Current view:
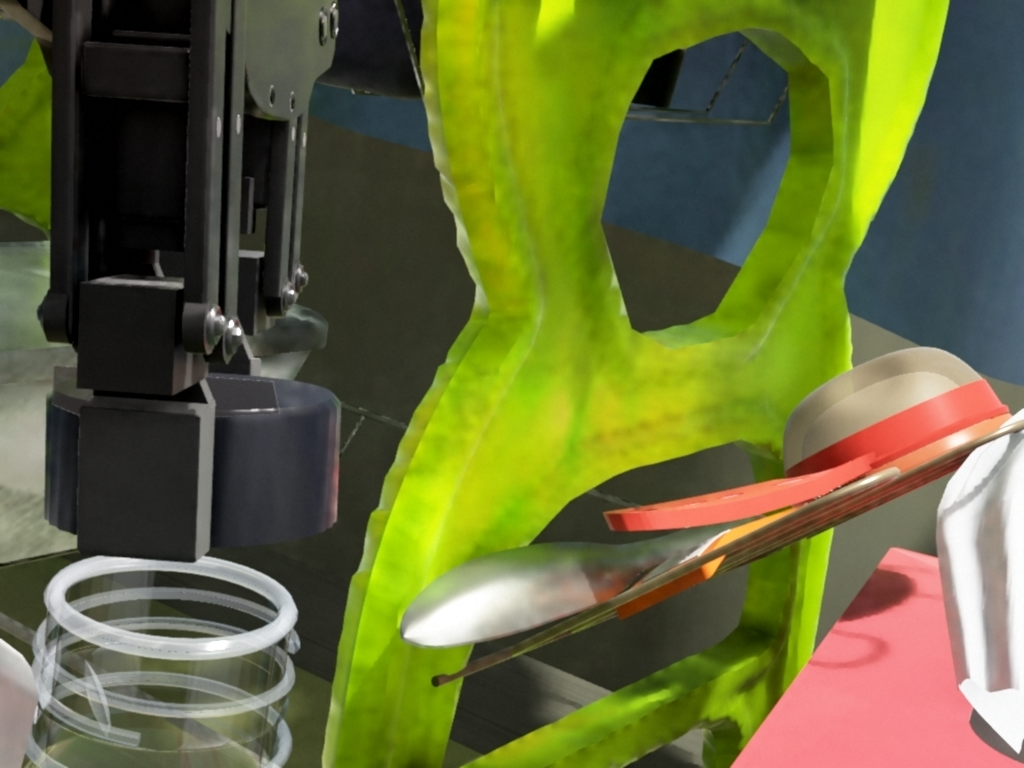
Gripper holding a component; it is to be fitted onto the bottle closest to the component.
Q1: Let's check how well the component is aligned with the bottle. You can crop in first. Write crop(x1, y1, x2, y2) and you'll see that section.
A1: crop(0, 248, 520, 768)
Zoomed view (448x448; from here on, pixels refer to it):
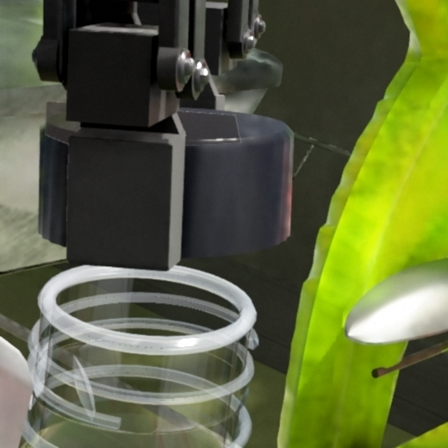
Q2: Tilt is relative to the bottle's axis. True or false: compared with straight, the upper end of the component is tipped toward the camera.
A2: False
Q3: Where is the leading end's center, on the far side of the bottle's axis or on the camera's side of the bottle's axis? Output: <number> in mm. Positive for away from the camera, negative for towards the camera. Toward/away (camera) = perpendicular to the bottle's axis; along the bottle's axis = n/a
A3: 11.2
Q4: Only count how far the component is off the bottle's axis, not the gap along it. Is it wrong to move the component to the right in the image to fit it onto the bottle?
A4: Yes
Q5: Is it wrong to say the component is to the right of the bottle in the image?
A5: No
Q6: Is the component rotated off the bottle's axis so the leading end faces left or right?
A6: right
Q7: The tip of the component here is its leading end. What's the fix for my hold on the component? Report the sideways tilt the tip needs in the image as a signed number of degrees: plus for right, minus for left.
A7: -5°
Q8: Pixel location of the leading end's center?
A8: (166, 229)
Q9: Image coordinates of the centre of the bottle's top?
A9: (149, 297)
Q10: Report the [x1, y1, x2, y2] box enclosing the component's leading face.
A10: [38, 205, 289, 258]
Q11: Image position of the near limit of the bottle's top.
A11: (144, 338)
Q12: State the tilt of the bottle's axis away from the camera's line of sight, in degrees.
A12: 69°
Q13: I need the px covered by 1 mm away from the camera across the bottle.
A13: 2.3
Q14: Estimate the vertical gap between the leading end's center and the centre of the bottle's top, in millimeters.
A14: 7.5 mm
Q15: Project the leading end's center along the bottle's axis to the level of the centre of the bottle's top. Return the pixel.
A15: (160, 273)
